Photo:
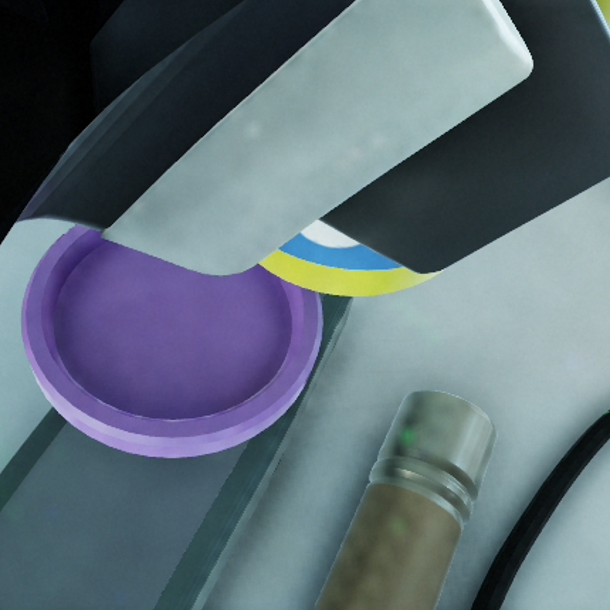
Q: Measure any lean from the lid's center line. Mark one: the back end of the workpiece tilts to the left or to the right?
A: left
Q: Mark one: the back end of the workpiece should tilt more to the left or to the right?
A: right
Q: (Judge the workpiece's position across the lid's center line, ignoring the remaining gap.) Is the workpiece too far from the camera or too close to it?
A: Too far from the camera, by 7.9 mm.
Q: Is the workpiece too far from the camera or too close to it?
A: Too far from the camera, by 7.9 mm.
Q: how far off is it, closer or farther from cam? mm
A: farther, 7.9 mm
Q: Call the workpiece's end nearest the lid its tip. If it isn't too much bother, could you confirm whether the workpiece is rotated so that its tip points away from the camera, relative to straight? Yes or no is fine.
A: Yes
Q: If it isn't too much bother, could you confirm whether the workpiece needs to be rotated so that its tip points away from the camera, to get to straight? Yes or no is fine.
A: No
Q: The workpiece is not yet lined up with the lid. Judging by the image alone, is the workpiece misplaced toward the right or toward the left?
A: Toward the right
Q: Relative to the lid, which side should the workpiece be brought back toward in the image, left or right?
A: Left
